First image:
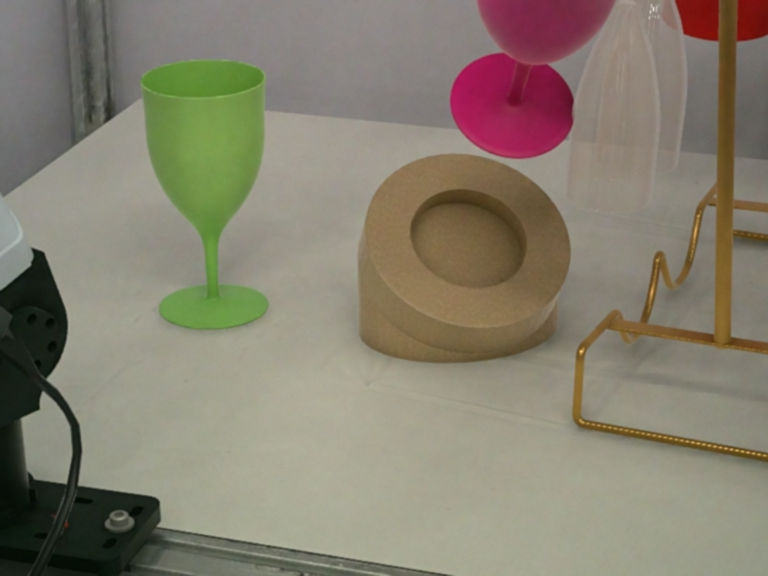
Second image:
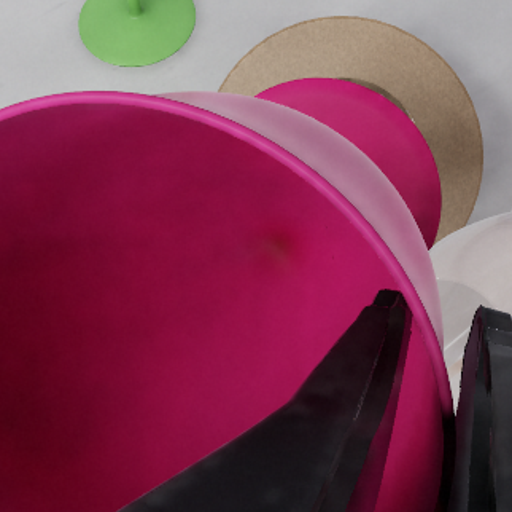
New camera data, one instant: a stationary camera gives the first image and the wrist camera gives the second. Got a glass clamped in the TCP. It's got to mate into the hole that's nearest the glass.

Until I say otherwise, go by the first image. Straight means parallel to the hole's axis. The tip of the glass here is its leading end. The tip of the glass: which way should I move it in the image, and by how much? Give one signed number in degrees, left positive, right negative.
3°
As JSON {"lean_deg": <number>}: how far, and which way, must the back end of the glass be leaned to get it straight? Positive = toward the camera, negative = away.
{"lean_deg": -5}
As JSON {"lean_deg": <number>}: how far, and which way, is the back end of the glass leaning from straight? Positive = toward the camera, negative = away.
{"lean_deg": 5}
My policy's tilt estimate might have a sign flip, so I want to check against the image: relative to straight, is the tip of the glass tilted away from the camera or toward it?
The tip is tilted away from the camera.
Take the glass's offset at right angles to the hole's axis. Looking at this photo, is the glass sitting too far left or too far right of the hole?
It's sitting too far left.
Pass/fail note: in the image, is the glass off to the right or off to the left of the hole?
Off to the left
